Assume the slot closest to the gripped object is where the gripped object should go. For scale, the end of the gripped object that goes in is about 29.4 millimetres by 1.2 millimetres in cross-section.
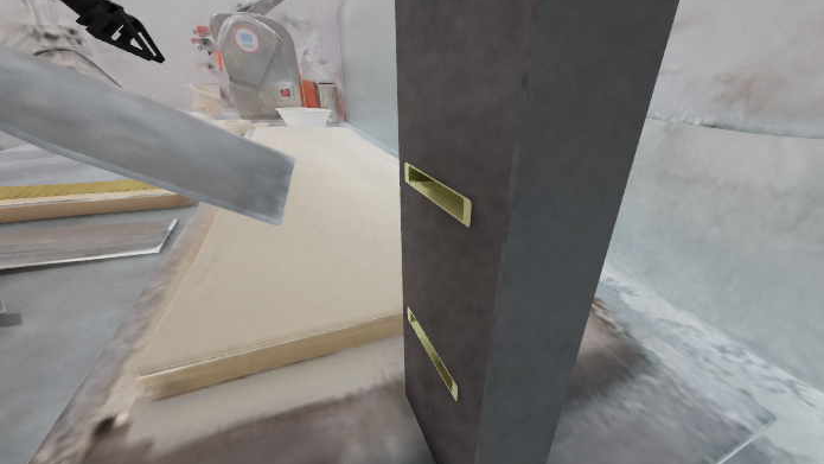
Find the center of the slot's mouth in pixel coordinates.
(431, 189)
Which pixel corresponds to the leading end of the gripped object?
(291, 187)
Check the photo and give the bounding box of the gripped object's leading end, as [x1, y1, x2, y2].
[284, 157, 296, 228]
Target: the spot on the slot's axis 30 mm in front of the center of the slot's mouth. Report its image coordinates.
(293, 200)
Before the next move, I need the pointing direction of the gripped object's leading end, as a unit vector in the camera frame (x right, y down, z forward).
[0.78, 0.28, 0.56]
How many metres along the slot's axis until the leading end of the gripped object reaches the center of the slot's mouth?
0.030 m
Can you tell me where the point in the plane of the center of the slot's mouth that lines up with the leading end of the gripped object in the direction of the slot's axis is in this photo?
(431, 177)
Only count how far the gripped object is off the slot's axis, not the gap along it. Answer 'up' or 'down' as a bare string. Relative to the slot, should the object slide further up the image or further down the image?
down
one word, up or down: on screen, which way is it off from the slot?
up
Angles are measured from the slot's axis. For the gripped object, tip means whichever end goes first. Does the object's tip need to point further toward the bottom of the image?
No
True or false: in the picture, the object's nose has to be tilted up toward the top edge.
True
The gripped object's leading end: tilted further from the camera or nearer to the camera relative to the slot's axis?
Further
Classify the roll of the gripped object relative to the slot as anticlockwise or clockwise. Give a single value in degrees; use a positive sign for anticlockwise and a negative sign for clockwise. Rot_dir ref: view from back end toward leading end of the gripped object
-12
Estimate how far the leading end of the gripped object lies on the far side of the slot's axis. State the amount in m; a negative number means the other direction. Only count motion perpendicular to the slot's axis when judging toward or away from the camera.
0.000
